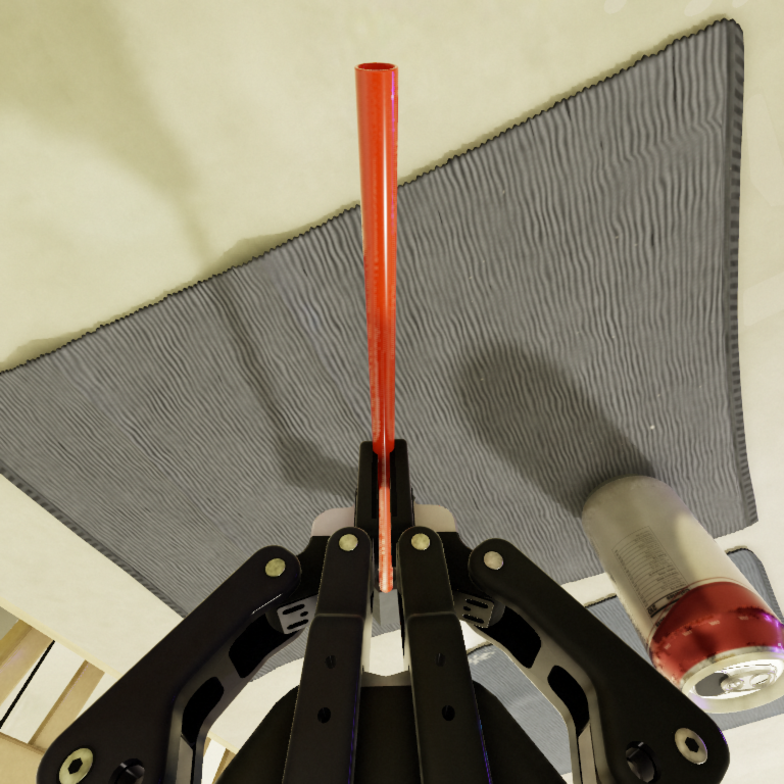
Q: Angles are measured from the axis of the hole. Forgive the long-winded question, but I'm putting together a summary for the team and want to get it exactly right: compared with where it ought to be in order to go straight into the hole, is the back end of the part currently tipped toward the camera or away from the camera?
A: Toward

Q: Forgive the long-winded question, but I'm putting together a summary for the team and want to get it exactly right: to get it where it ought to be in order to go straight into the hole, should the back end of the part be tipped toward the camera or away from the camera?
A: Away

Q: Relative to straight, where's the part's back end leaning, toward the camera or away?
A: It's leaning toward the camera.

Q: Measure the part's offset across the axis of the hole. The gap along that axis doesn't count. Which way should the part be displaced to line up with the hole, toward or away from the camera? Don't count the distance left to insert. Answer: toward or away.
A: away

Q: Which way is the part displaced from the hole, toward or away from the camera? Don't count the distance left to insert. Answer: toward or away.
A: toward

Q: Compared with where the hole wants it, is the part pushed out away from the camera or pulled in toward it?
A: Pulled in
